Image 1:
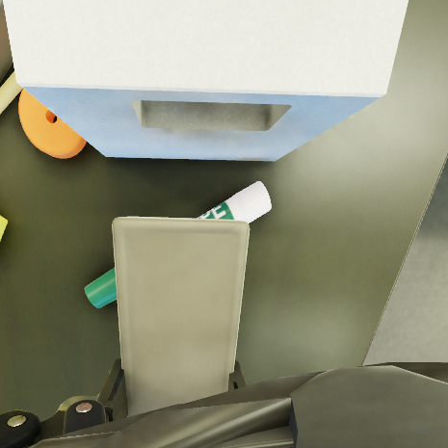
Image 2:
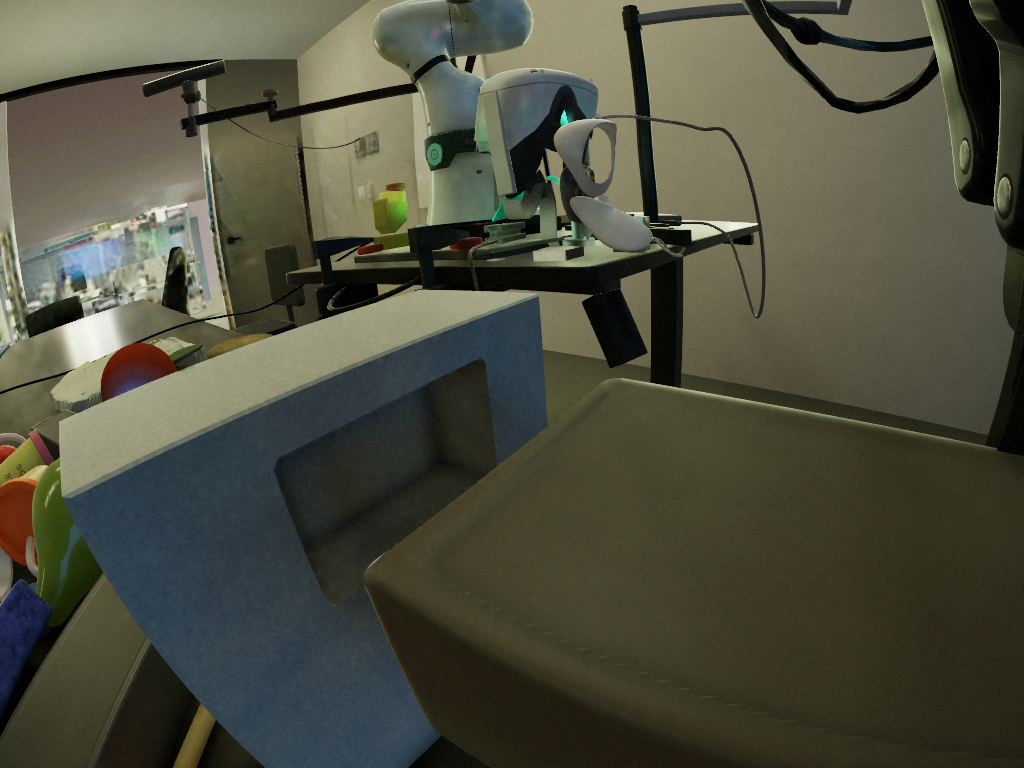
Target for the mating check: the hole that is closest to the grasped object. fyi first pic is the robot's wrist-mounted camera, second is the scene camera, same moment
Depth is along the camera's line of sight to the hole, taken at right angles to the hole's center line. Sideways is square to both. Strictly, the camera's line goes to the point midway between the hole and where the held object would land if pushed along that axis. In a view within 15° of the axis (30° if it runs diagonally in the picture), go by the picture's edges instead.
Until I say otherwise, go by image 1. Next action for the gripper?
Shift the grasped object 8.3 mm right and 5.4 mm away from the camera. Then guide it straight in.

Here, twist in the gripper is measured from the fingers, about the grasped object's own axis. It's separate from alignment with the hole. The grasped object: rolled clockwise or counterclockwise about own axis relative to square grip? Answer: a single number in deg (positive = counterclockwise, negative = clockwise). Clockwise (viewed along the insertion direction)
+1
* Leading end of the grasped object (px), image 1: (181, 218)
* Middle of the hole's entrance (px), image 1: (208, 117)
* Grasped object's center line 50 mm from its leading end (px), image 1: (178, 343)
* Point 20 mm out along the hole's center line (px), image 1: (205, 185)
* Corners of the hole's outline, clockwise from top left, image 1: (130, 99), (293, 104), (267, 131), (141, 127)
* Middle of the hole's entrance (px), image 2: (410, 475)
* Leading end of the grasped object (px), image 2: (523, 538)
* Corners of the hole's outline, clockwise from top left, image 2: (270, 461), (484, 355), (499, 481), (331, 610)
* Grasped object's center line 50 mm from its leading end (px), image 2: (929, 657)
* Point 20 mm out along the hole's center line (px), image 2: (498, 509)
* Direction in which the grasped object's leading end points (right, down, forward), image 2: [-0.80, -0.16, 0.57]
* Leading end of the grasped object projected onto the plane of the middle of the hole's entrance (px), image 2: (368, 473)
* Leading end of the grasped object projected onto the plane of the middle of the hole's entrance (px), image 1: (183, 112)

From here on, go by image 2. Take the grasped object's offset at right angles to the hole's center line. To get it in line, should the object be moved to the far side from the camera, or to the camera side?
To the far side from the camera, 9.6 mm.

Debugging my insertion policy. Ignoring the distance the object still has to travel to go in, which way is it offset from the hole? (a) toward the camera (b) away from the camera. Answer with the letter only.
a
